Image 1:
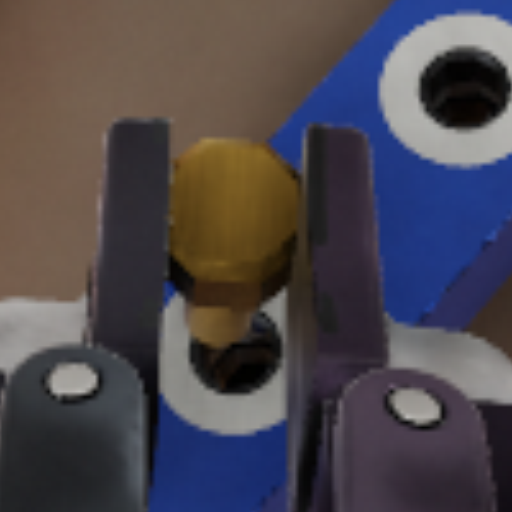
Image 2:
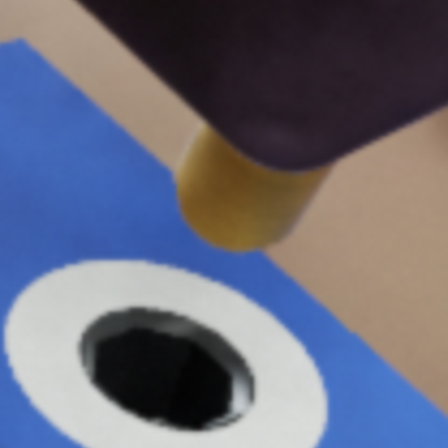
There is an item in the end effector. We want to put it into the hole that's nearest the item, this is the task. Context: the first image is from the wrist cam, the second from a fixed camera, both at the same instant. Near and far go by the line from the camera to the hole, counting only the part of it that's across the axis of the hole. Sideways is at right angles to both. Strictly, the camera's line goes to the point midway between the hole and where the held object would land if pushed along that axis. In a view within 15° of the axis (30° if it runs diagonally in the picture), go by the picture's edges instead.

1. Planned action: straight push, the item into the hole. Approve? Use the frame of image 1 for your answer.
Not yet. Tilt the item's top 13° left, pivoting on its leading end. Then guide it straight in.
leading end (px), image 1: (217, 320)
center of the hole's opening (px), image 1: (235, 349)
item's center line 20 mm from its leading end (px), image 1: (226, 247)
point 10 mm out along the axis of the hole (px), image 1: (223, 325)
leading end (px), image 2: (225, 213)
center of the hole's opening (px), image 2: (168, 368)
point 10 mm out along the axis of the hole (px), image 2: (215, 247)
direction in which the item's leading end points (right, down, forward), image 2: [-0.33, 0.54, 0.77]
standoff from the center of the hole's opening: 12.4 mm
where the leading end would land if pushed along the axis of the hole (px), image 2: (167, 364)
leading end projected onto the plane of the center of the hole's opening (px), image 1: (232, 350)

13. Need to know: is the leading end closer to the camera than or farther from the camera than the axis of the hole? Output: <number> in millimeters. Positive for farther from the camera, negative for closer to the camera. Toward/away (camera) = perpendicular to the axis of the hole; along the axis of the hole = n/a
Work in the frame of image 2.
0.3
